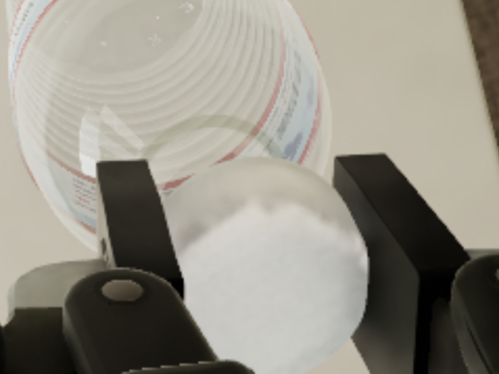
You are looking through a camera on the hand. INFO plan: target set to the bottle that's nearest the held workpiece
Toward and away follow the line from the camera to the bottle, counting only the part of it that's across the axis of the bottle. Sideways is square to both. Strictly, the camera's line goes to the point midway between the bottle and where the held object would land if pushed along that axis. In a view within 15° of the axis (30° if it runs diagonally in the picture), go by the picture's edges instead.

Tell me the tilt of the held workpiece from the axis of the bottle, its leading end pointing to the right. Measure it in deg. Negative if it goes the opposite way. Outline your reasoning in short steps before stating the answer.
Leading end at (248,251)
10 mm back along its center line: (263,290)
If it were straight, that would be at (265,285)
The difference has a component of 3.6 px to the left
At about 7.97 px/mm, that's 3.6 / 7.97 = 0.5 mm
Its back end leans asin(0.5 / 10) = 3° that way, so its leading end points to the right
=> 3
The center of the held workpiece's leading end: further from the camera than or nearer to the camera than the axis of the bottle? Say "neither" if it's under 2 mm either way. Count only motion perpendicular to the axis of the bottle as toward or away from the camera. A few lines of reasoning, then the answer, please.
Leading end at (248,251), bottle at (222,218)
Gap along the axis ≈ 31.8 mm
Pushed straight on, it lands at (205,165)
Its miss has a component of 55.2 px nearer to the camera
Scale that way ≈ 5.72 px/mm
Offset = 55.2 / 5.72 = 9.7 mm
=> Nearer
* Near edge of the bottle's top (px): (194,159)
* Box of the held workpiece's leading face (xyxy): [142, 154, 353, 341]
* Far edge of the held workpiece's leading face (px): (287,331)
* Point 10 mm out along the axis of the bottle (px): (234,244)
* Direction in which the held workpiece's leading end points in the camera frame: [-0.06, -0.39, 0.92]
